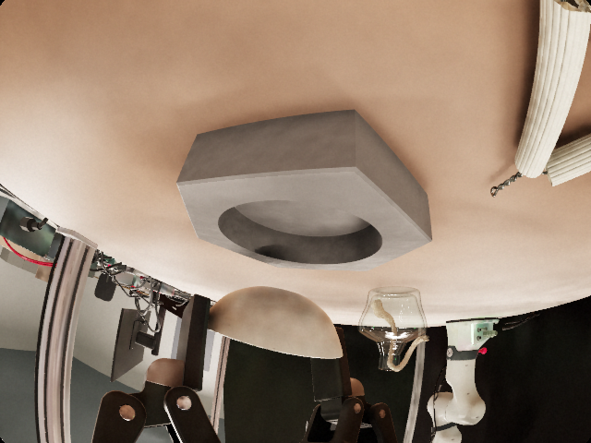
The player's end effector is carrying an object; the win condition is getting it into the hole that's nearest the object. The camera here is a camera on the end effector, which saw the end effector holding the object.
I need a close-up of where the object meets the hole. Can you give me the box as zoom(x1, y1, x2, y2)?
zoom(140, 140, 420, 420)
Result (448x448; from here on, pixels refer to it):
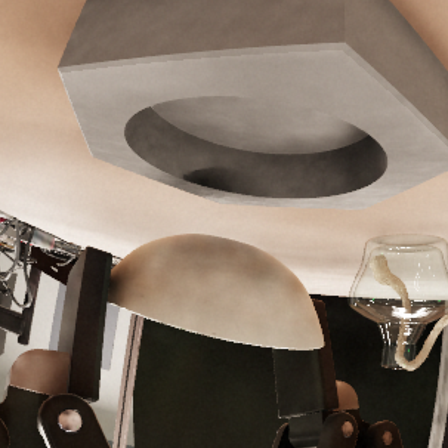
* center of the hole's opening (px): (253, 162)
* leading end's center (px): (226, 241)
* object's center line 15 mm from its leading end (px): (215, 290)
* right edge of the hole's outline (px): (379, 178)
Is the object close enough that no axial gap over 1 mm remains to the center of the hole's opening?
no
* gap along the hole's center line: 16.1 mm
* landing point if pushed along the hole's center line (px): (234, 190)
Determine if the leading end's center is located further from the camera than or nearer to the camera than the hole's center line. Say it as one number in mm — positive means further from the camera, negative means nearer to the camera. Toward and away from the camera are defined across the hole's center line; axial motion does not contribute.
27.6
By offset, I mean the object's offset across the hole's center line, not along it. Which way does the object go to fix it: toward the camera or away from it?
Toward the camera, 27.6 mm.
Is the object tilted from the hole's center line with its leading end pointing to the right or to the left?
right
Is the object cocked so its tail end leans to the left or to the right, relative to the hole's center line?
left
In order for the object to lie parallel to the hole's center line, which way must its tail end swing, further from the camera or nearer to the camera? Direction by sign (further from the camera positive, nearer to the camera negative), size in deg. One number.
-1.1
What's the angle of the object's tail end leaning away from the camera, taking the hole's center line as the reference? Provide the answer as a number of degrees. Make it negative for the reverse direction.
1.1
